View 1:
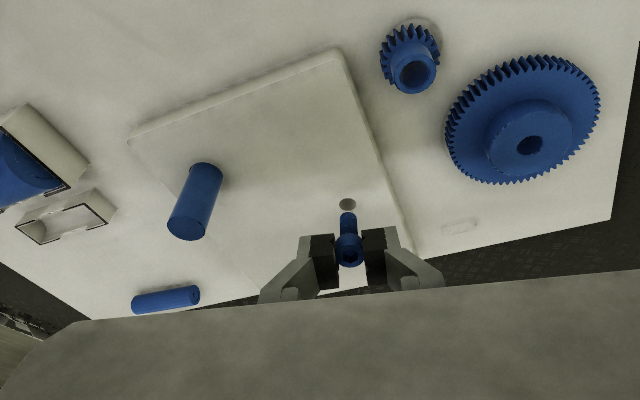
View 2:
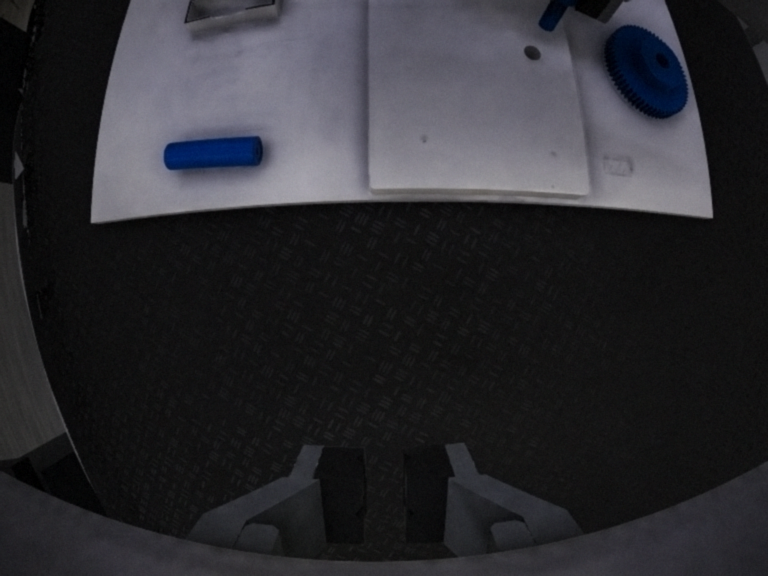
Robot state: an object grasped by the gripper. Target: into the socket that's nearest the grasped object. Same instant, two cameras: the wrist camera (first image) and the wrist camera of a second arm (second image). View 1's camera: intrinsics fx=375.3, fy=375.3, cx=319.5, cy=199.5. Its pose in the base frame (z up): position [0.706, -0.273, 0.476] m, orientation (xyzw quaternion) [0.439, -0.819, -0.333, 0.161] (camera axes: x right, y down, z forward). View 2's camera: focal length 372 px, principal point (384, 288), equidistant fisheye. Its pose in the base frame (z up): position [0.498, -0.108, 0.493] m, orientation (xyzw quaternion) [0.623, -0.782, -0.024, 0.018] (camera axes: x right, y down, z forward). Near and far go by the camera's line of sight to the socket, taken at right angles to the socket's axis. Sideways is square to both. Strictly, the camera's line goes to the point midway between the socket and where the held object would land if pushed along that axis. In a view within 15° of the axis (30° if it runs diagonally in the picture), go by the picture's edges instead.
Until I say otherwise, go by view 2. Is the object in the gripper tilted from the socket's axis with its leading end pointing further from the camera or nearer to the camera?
Nearer
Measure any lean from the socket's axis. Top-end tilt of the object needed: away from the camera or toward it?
The top end needs tilting 11° toward the camera.
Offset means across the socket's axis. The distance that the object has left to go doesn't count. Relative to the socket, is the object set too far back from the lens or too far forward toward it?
Too far back from the lens, 7 mm.
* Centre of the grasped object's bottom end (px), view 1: (348, 218)
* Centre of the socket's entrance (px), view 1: (347, 204)
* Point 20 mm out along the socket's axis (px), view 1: (348, 233)
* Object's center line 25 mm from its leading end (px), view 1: (349, 251)
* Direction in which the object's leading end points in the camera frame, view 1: [0.04, -0.52, 0.85]
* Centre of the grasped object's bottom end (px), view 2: (546, 26)
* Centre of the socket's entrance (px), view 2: (532, 52)
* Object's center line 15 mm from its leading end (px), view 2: (558, 5)
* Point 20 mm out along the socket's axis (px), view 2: (547, 32)
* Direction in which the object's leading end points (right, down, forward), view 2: [-0.06, 0.13, 0.99]
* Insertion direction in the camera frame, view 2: [0.00, -0.06, 1.00]
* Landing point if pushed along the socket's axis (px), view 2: (534, 43)
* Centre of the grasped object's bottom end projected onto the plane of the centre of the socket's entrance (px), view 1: (347, 194)
